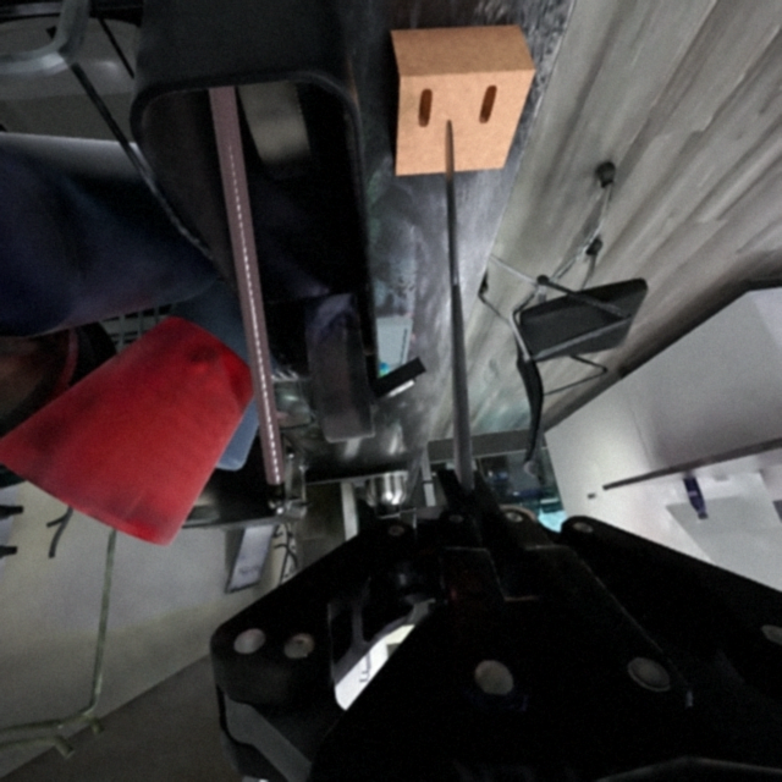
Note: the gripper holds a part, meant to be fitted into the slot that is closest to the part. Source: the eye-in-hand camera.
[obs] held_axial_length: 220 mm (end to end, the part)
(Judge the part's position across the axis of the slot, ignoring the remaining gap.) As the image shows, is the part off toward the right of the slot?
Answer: Yes
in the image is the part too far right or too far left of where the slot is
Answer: too far right
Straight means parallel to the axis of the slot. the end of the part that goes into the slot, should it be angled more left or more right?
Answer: left
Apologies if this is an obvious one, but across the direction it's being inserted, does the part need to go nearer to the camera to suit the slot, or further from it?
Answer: further
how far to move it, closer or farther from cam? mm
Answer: farther, 6 mm
